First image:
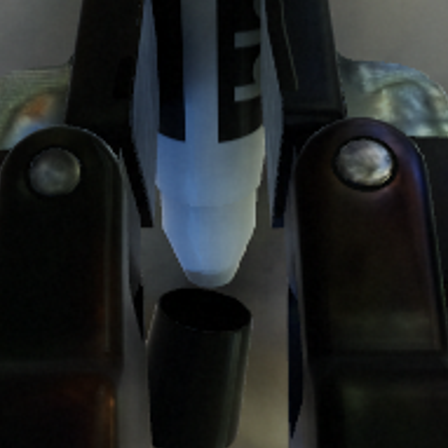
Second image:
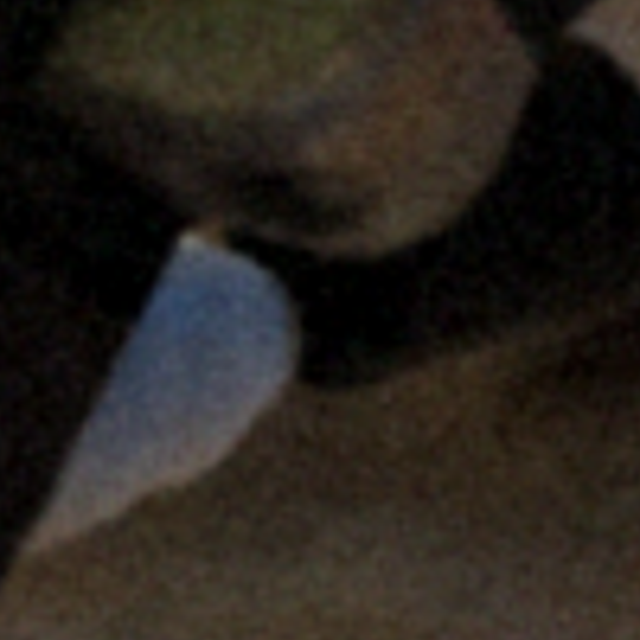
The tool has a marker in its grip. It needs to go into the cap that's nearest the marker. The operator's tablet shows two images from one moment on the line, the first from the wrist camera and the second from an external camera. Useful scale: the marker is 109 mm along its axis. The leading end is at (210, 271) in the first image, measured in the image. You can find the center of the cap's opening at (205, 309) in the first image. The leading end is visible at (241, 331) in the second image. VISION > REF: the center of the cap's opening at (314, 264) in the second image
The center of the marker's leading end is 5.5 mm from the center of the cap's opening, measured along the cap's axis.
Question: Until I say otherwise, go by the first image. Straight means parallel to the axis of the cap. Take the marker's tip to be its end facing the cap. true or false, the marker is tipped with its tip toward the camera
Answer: false
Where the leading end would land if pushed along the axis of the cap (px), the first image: (204, 301)
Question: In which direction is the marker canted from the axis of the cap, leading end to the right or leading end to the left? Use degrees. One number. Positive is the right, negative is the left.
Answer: 9
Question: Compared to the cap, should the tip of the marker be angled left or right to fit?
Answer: Left.
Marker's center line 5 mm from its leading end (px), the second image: (194, 342)
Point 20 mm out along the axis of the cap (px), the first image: (227, 194)
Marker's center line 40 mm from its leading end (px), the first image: (205, 40)
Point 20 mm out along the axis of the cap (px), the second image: (50, 358)
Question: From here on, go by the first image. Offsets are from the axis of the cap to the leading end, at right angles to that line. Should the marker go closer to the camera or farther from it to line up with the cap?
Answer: Closer
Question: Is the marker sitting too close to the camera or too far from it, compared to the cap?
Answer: Too far
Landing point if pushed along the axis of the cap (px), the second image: (309, 306)
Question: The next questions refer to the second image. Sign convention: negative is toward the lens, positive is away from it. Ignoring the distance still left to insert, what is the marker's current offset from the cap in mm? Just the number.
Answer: 1.6
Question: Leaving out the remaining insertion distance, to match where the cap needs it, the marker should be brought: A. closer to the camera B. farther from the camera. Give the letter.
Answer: A
